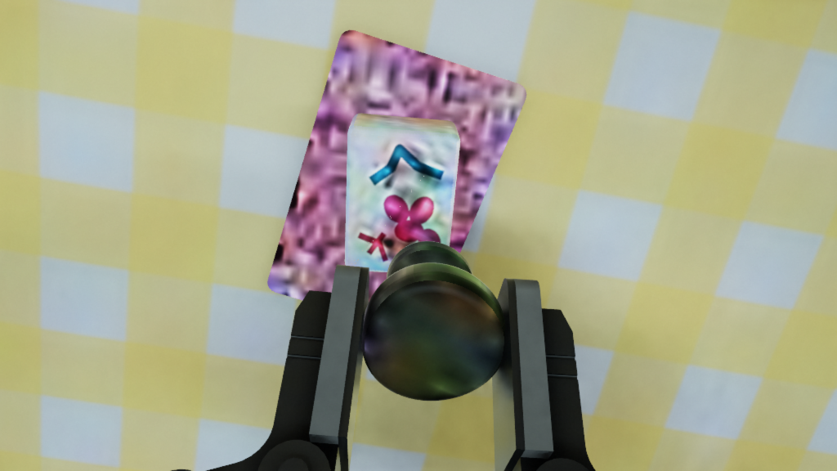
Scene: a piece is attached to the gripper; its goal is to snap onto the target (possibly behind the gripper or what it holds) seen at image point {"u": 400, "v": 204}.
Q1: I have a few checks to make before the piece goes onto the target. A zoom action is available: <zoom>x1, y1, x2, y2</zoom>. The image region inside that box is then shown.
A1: <zoom>240, 70, 570, 400</zoom>
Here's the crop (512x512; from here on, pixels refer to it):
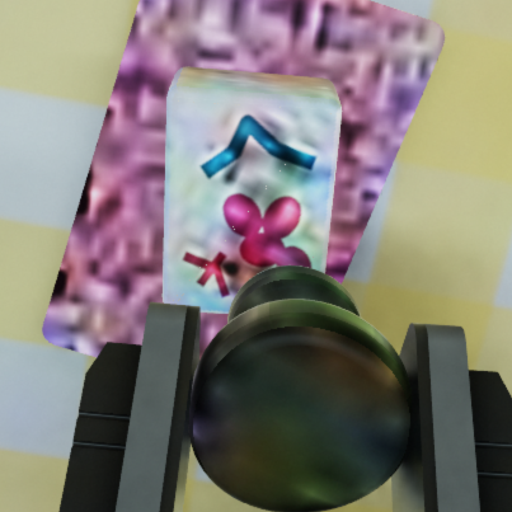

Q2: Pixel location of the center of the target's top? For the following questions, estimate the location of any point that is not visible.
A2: (248, 209)

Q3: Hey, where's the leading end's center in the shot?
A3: (294, 324)

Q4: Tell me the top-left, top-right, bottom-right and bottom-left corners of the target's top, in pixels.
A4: (167, 86), (342, 97), (322, 321), (160, 312)

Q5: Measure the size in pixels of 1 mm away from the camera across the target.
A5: 5.3

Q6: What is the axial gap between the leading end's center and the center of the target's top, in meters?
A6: 0.0315 m

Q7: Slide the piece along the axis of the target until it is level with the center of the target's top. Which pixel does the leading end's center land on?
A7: (289, 253)

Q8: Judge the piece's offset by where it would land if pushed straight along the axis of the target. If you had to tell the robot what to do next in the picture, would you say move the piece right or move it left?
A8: I'd say move it left.

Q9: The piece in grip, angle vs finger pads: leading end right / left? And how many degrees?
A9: 0°

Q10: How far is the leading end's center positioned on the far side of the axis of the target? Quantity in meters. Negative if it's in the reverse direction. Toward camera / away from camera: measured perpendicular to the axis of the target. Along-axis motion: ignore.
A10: 0.0087

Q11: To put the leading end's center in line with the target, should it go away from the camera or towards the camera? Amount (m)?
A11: towards, 0.0087 m

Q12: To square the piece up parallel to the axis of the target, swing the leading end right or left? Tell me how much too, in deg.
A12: left, 1°

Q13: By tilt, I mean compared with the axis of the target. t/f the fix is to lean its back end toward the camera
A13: true

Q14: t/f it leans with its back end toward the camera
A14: false
